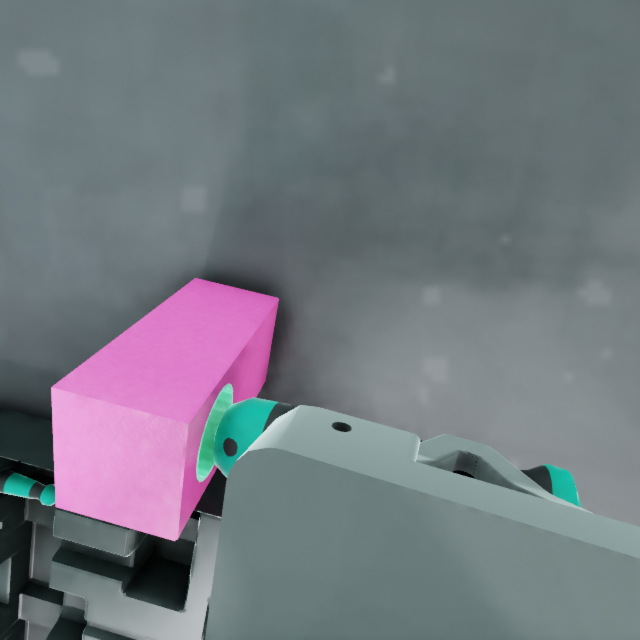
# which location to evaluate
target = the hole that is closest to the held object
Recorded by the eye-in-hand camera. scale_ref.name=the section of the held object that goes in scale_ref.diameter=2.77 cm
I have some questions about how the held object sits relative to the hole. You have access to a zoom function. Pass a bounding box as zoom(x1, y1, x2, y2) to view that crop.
zoom(150, 370, 310, 530)
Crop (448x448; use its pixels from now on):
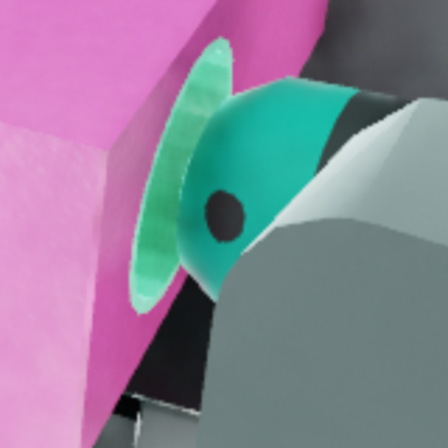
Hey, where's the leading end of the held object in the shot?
(197, 177)
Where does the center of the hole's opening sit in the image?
(185, 173)
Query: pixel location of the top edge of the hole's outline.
(222, 50)
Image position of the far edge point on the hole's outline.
(210, 179)
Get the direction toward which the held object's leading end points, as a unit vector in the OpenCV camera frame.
[-0.97, -0.19, 0.18]
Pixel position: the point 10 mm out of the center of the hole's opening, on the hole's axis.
(267, 195)
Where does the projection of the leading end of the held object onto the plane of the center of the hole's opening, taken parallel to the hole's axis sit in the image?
(180, 172)
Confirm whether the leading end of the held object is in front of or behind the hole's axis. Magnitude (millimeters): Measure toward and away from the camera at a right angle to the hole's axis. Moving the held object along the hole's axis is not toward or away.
In front, 3 mm
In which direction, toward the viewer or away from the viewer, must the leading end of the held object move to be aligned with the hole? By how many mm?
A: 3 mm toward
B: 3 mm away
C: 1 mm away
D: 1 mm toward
B
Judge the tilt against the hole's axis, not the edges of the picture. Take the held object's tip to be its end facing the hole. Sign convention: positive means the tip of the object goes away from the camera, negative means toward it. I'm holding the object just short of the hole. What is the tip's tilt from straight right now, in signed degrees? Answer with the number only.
6
